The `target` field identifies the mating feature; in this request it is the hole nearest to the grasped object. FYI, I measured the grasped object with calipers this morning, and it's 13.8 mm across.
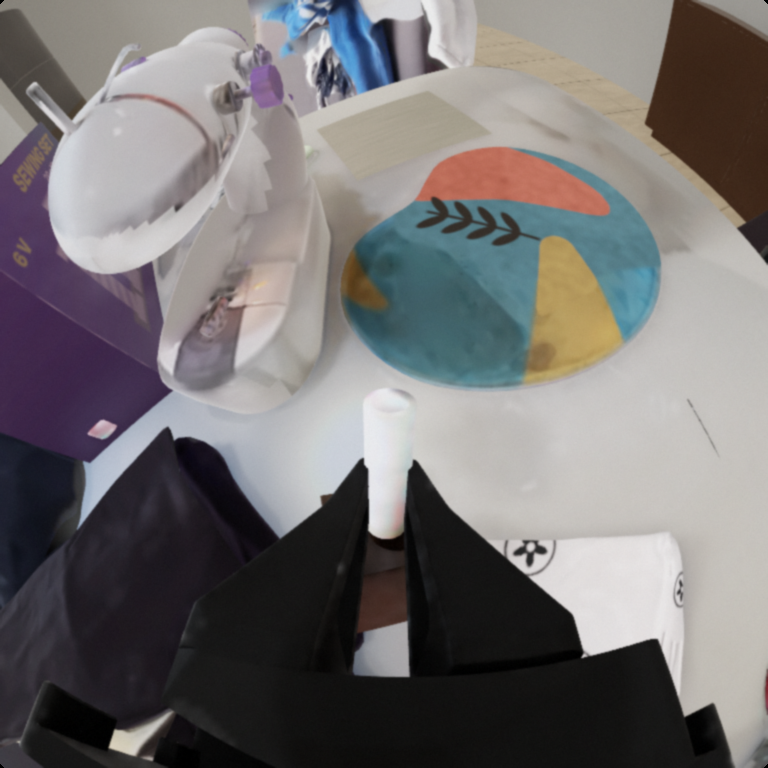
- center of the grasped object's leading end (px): [386, 523]
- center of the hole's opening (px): [397, 529]
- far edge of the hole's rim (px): [396, 510]
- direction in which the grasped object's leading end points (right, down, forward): [-0.02, 0.87, 0.50]
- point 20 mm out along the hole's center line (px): [397, 487]
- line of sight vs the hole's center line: 43°
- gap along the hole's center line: 2.8 mm

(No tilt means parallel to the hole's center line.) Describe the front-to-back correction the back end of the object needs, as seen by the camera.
Leaning away from the camera

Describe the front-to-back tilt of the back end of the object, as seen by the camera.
Leaning toward the camera

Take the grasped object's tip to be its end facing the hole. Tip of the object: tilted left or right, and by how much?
Left by 2°

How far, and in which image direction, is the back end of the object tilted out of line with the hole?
2° to the right
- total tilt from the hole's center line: 5°
